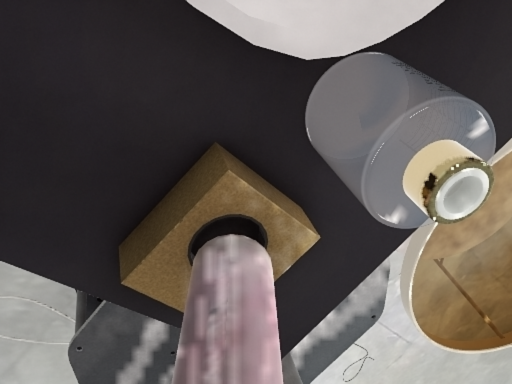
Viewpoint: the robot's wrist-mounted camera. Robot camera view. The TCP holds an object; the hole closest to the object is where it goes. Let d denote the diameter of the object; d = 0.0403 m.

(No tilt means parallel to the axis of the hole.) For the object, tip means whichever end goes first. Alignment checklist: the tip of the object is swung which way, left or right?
right
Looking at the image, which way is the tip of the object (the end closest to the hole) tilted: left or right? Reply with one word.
right
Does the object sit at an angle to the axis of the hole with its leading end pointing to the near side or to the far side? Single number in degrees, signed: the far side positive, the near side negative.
12.3
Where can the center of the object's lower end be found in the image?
(232,269)
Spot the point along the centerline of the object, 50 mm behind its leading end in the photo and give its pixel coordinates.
(229,336)
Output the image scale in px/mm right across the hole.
1.9
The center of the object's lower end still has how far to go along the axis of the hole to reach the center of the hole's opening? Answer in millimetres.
17 mm
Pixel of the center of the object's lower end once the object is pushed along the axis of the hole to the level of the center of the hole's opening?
(224,248)
